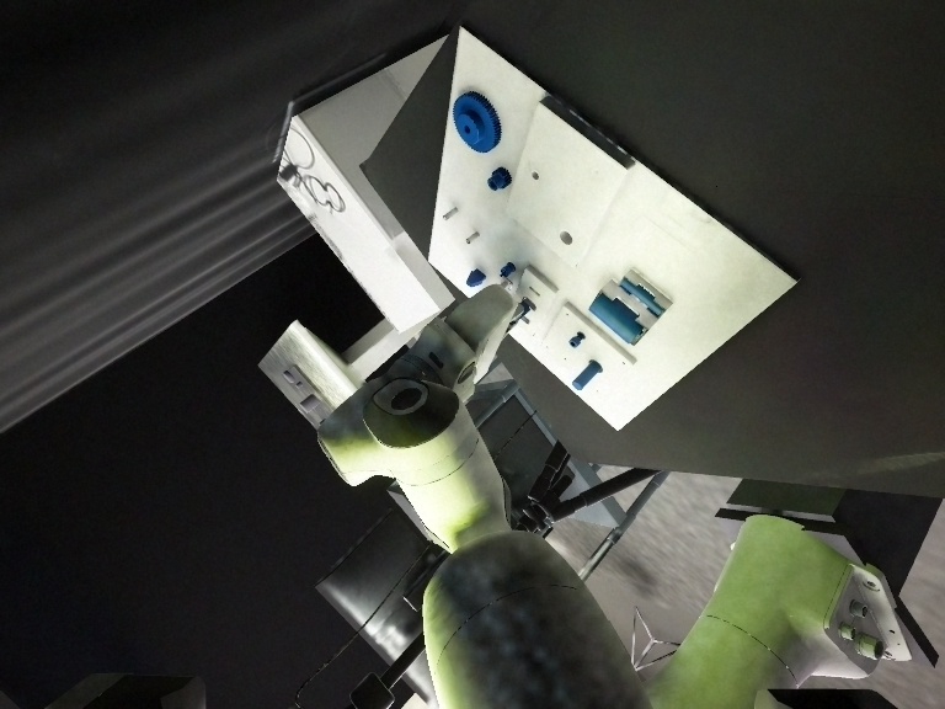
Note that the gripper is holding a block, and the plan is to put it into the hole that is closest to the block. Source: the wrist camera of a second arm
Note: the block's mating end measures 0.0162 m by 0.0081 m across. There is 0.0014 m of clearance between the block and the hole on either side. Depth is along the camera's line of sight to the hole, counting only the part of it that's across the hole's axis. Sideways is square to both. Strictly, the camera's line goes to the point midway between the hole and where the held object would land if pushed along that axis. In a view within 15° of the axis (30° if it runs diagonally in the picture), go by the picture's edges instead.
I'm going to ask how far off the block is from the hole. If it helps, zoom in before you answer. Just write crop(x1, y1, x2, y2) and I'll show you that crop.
crop(470, 240, 600, 370)
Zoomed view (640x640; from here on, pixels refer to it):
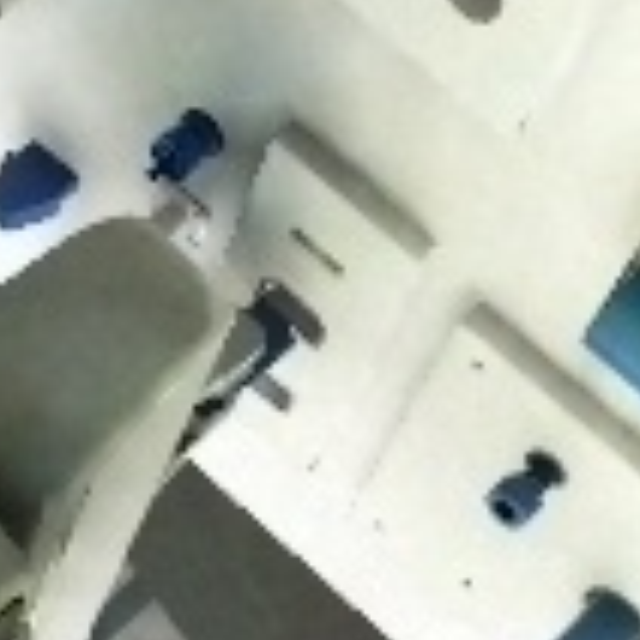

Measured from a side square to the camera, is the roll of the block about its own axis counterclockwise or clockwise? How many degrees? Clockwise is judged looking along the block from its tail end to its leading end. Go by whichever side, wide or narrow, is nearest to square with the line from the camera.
Hard to tell from this view: somewhere between 34° clockwise and 10° counterclockwise. I'd look again from closer, or from another side.

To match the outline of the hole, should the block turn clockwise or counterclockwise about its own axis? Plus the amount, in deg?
Unclear from this view: probably between 1° counterclockwise and 44° counterclockwise. I'd look again from closer, or from another side.

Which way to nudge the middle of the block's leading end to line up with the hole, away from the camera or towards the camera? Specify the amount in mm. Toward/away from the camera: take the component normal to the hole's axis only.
Unclear from this view: probably between 12.0 mm towards and 1.0 mm away. A closer look or another angle would help.

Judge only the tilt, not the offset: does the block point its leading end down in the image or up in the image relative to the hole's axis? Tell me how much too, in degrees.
Can't tell exactly from this view: somewhere between 19° up and 8° down. I'd look again from closer, or from another side.

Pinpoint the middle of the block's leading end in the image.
(275, 324)

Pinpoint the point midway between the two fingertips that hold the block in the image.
(233, 351)

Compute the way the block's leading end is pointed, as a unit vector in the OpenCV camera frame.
[0.71, -0.56, 0.42]

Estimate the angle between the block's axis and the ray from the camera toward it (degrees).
58

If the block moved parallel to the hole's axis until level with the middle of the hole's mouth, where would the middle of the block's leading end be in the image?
(289, 311)
